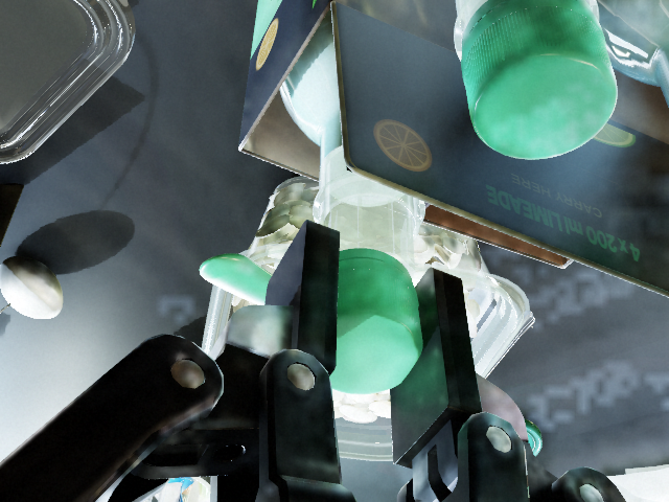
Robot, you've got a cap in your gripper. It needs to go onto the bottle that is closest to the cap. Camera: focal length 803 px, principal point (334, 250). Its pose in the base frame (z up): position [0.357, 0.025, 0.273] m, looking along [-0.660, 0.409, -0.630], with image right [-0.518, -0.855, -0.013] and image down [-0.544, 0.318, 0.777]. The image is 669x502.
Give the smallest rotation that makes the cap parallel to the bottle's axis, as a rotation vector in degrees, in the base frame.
[-9, -11, 0]
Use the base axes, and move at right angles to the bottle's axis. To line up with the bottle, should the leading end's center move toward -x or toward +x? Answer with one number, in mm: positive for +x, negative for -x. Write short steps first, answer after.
Move to the right ≈ 2.7 mm, along [-0.49, -0.87, 0.00]
Move away from the viewer ≈ -0.2 mm, along [-0.87, 0.49, 0.00]
x: 2.7 × -0.49 + -0.2 × -0.87 = -1.1 mm
Final answer: -1.1
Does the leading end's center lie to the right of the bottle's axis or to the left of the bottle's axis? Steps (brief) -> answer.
Leading end at (358, 292), bottle at (370, 277)
Gap along the axis ≈ 3.8 mm
Pushed straight on, it lands at (357, 278)
Its miss has a component of 12.3 px to the left
Scale that way ≈ 4.49 px/mm
Offset = 12.3 / 4.49 = 2.7 mm
Final answer: left
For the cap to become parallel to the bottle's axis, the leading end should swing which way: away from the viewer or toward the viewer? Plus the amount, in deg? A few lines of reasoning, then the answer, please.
If it were straight, the cap would be seen about 54° from end-on
It's seen about 40° from end-on
Its back end leans 54 - 40 = 14° toward the viewer, so its leading end points away from the viewer
Final answer: 14° toward
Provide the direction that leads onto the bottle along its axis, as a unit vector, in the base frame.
[0.00, 0.00, -1.00]
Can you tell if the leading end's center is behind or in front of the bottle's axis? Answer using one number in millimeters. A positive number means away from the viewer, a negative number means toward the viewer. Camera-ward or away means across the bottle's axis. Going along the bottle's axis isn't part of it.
0.2
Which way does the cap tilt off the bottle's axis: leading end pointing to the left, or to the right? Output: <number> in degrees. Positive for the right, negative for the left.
-2
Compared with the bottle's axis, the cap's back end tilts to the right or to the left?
right
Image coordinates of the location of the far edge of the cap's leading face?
(359, 333)
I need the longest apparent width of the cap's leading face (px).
111
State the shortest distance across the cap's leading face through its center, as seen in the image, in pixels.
85
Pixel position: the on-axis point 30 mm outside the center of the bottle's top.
(372, 398)
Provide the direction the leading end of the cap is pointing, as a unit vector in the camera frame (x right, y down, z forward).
[-0.02, -0.60, 0.80]
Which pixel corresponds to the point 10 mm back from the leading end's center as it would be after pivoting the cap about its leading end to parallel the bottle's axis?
(358, 330)
